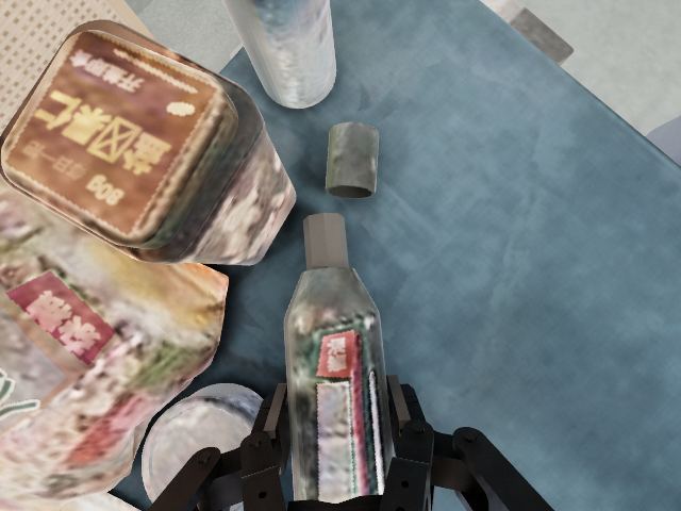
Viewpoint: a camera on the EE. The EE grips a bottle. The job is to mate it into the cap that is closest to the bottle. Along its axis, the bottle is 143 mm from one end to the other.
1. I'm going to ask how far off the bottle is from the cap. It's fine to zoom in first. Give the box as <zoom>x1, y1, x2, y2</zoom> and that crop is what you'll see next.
<zoom>200, 120, 440, 360</zoom>
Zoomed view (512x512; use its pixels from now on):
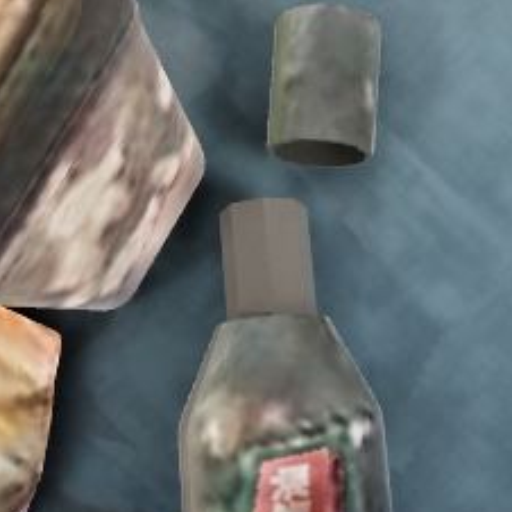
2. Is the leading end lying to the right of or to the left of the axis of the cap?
Left
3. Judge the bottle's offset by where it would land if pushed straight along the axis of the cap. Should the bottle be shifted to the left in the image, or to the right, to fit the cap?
It should be shifted to the right.
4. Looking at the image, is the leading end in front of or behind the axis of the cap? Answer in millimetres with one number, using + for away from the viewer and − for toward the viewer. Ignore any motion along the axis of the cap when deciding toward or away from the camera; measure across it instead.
3.0
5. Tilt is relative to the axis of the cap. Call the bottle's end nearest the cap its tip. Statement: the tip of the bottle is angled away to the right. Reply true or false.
false
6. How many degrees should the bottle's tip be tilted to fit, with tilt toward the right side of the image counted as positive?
9°
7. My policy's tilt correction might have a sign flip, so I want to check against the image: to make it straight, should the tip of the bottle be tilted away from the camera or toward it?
The tip should be tilted toward the camera.
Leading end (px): (263, 209)
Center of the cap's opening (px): (319, 154)
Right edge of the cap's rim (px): (366, 158)
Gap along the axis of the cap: 14.7 mm
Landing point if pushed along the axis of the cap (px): (267, 153)
